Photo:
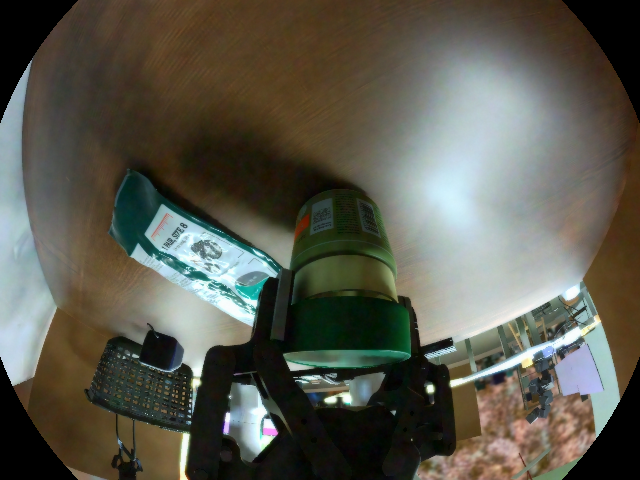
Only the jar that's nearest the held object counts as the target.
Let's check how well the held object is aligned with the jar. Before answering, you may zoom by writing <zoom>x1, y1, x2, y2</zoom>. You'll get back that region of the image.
<zoom>200, 150, 440, 390</zoom>
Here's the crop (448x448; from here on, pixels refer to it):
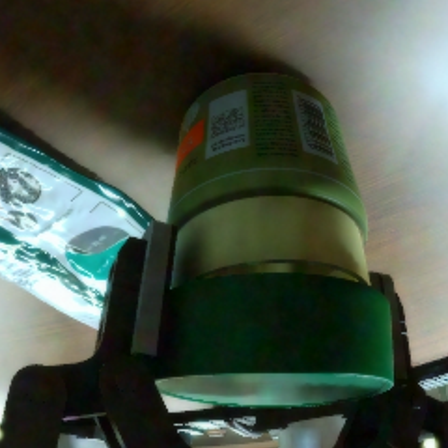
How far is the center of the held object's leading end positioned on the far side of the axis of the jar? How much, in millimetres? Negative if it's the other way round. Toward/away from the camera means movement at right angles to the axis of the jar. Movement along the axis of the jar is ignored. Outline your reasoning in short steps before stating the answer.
Leading end at (271, 319), jar at (271, 310)
Gap along the axis ≈ 4.5 mm
Pushed straight on, it lands at (270, 305)
Its miss has a component of 5.5 px to the near side
Scale that way ≈ 1.36 px/mm
Offset = 5.5 / 1.36 = 4.0 mm
Answer: -4.0
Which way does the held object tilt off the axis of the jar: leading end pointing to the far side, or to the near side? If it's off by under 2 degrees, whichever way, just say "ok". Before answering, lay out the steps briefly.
Leading end at (271, 319)
20 mm back along its center line: (270, 386)
If it were straight, that would be at (274, 384)
The difference has a component of 1.6 px to the far side
At about 0.87 px/mm, that's 1.6 / 0.87 = 1.8 mm
Its tail end leans asin(1.8 / 20) = 5° that way, so its leading end points to the near side
Answer: near side
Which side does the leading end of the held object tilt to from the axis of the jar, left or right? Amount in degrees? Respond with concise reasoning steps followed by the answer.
Leading end at (271, 319)
20 mm back along its center line: (270, 386)
If it were straight, that would be at (274, 384)
The difference has a component of 3.8 px left
At about 3.68 px/mm, that's 3.8 / 3.68 = 1.0 mm
Its tail end leans asin(1.0 / 20) = 3° that way, so its leading end points right
Answer: 3 degrees right
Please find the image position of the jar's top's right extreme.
(371, 302)
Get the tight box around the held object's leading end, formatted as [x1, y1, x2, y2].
[153, 272, 389, 347]
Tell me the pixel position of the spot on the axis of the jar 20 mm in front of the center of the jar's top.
(274, 373)
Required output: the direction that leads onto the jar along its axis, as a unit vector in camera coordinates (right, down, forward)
[0.01, -0.73, 0.68]
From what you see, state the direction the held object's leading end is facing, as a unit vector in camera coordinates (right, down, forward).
[0.05, -0.79, 0.61]
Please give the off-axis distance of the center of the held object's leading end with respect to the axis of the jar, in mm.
4.1
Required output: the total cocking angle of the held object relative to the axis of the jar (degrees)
6
